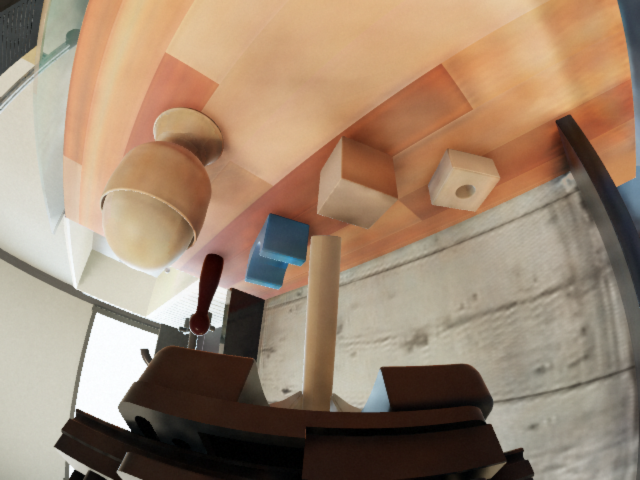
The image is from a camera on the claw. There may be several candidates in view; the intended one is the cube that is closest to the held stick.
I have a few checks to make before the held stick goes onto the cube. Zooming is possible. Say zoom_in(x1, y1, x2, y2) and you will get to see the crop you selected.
zoom_in(170, 120, 430, 380)
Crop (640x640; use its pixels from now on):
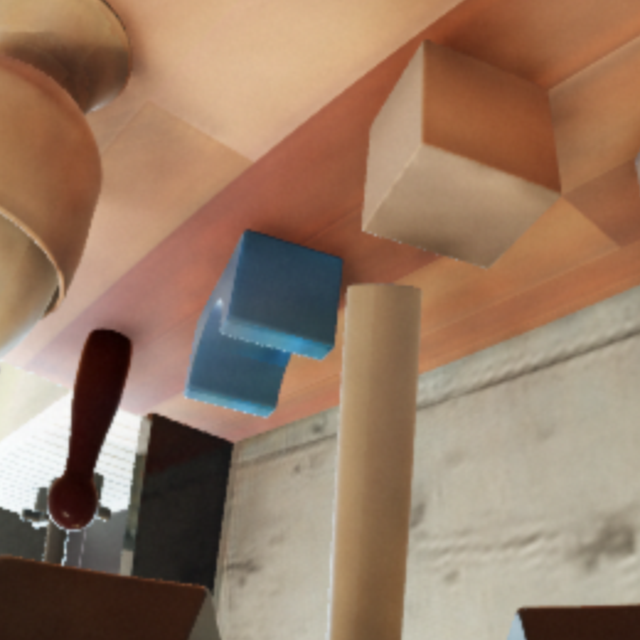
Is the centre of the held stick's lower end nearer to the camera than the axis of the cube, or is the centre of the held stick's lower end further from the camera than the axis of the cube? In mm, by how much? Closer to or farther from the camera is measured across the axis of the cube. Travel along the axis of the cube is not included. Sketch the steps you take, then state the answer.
Leading end at (384, 288), cube at (458, 213)
Gap along the axis ≈ 6.7 mm
Pushed straight on, it lands at (386, 261)
Its miss has a component of 49.7 px further from the camera
Scale that way ≈ 2.98 px/mm
Offset = 49.7 / 2.98 = 16.7 mm
Final answer: further, 16.7 mm
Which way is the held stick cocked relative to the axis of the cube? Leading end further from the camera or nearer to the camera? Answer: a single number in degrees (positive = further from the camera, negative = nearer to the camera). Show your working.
If it were straight, the held stick would be seen about 58° from end-on
It's seen about 82° from end-on
Its rear end leans 82 - 58 = 24° further from the camera, so its leading end points nearer to the camera
Final answer: -24
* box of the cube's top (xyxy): [359, 142, 564, 271]
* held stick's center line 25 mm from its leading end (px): (379, 411)
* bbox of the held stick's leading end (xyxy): [347, 282, 422, 293]
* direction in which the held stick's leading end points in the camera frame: [0.05, -0.99, 0.13]
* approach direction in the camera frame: [0.07, -0.85, 0.53]
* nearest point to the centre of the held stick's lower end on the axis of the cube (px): (459, 242)
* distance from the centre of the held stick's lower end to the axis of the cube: 21.9 mm
